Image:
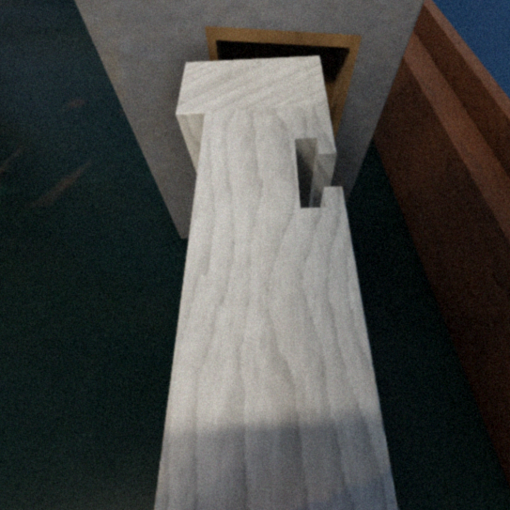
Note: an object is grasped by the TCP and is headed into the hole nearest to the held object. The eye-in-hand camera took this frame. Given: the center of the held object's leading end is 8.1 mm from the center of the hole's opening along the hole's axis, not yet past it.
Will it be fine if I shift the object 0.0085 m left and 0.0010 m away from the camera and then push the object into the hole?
No. That move goes the wrong way. Turn the object 4° clockwise, as seen from its rear end. Move the object 0.0085 m right and 0.0010 m away from the camera. Then slide it straight in.
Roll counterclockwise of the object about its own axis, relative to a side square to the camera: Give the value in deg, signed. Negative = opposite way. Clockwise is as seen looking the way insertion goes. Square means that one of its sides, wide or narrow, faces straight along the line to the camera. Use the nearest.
5
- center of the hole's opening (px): (279, 122)
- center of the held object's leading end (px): (258, 133)
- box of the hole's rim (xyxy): [215, 40, 350, 174]
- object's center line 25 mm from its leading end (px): (259, 179)
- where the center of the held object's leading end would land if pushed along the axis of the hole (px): (258, 120)
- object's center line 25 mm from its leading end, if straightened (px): (259, 178)
